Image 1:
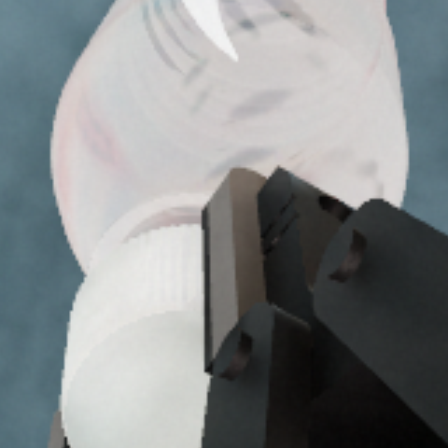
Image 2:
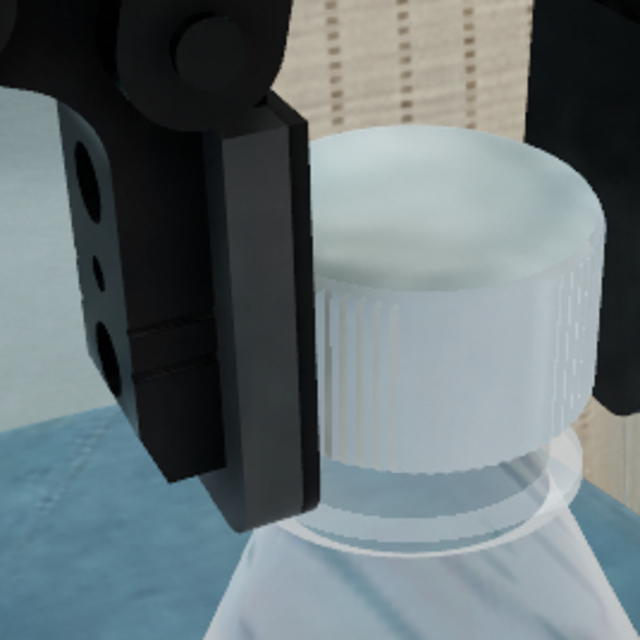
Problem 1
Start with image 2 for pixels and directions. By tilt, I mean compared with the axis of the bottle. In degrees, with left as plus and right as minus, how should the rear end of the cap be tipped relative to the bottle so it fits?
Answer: +2°
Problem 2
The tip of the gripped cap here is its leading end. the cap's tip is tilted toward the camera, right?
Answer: no
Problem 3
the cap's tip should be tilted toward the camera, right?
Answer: yes
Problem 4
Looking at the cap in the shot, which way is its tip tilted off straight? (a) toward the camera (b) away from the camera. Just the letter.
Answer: b
